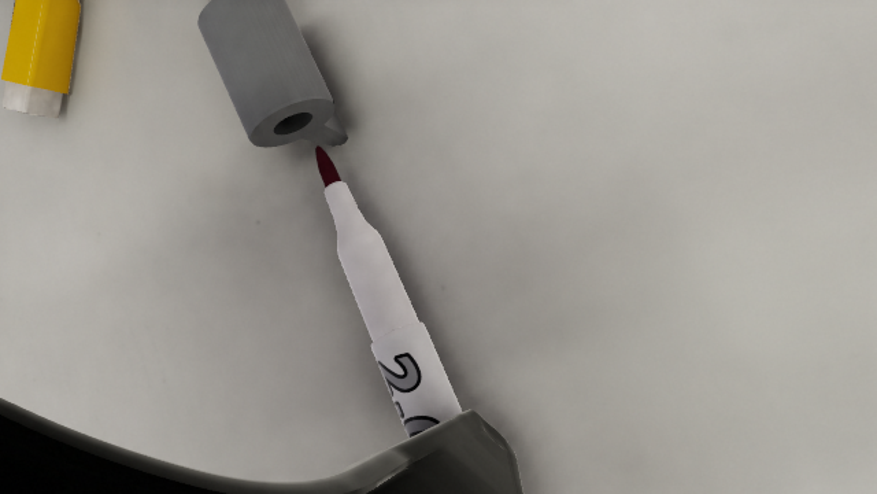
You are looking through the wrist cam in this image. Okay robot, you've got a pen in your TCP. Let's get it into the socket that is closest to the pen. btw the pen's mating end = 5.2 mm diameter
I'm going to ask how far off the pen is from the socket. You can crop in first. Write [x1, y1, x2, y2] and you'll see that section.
[190, 80, 420, 310]
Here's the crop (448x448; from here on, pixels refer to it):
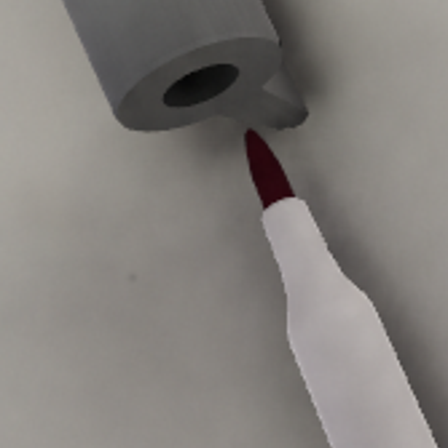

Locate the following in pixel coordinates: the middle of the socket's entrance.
(201, 86)

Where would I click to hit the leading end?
(248, 129)

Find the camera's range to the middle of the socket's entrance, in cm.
16.5 cm

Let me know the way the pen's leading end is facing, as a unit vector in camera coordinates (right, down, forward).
[-0.40, -0.88, 0.25]

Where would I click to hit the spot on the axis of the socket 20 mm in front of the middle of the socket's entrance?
(283, 261)

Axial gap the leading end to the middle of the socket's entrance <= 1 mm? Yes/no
No

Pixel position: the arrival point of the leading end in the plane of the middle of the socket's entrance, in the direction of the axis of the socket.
(224, 78)

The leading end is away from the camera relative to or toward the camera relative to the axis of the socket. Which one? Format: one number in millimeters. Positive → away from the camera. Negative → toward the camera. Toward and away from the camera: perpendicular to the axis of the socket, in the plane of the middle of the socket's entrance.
0.6

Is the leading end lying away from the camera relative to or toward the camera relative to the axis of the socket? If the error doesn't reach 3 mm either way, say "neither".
neither

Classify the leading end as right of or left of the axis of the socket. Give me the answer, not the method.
Right

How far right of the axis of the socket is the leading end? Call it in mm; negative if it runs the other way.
2.4

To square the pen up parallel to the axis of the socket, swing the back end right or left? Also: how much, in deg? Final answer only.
Right, 2°

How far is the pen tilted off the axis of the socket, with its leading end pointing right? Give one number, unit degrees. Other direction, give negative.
2

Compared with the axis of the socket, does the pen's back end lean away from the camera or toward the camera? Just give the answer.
Toward

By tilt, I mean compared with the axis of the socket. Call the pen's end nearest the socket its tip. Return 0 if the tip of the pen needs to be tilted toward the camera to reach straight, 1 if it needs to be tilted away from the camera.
0

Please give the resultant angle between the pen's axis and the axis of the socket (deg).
4°
